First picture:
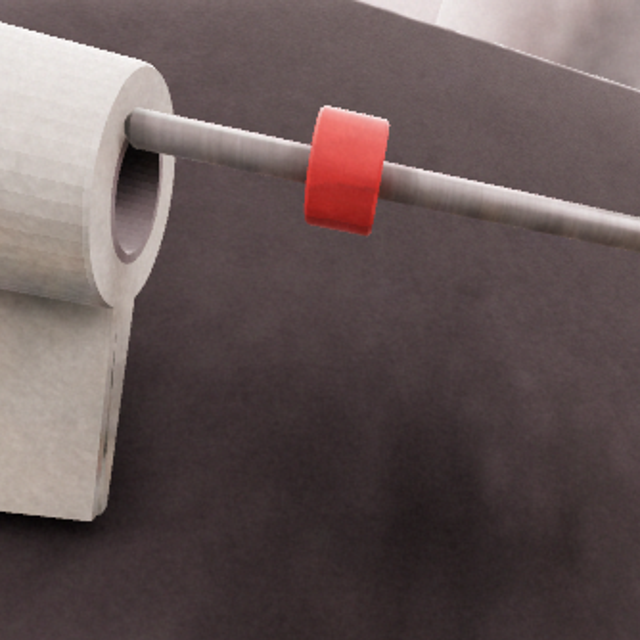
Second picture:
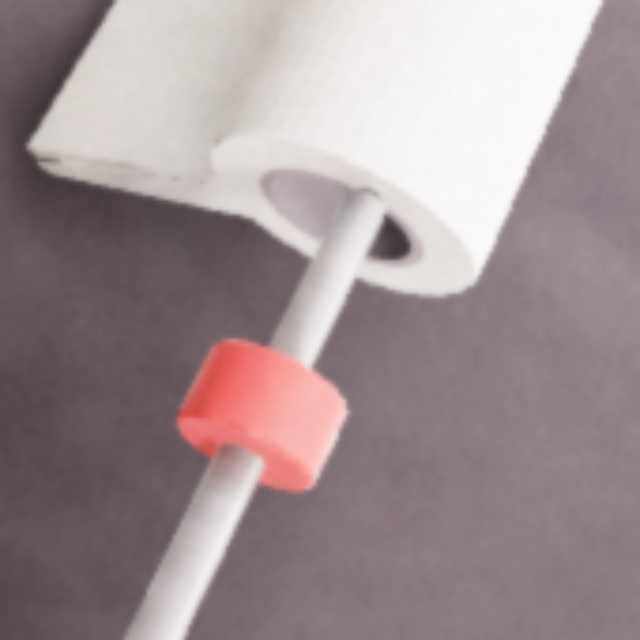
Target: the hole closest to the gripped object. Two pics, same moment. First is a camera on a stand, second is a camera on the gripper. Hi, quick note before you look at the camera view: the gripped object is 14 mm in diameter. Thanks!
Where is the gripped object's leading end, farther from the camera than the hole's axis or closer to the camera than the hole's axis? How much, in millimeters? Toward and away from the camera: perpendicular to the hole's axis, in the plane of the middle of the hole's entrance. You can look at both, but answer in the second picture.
closer, 10 mm
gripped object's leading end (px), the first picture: (128, 126)
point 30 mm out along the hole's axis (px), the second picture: (212, 476)

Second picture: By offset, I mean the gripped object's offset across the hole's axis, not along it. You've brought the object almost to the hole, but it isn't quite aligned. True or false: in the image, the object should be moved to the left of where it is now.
True
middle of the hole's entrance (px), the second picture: (340, 218)
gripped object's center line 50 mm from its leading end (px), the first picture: (541, 214)
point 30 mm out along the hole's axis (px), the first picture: (368, 243)
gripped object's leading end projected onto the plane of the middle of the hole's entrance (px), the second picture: (370, 192)
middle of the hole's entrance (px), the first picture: (139, 191)
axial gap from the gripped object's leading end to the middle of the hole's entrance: 0 mm

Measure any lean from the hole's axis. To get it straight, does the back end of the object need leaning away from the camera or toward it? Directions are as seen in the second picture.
Away from the camera

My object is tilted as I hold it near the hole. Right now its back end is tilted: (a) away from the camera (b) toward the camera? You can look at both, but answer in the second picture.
b
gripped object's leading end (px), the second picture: (369, 194)

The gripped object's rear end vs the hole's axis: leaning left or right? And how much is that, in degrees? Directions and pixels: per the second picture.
0°
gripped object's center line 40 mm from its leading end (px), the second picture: (188, 566)
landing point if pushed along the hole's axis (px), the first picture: (125, 125)

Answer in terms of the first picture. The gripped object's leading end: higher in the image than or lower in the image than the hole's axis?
higher
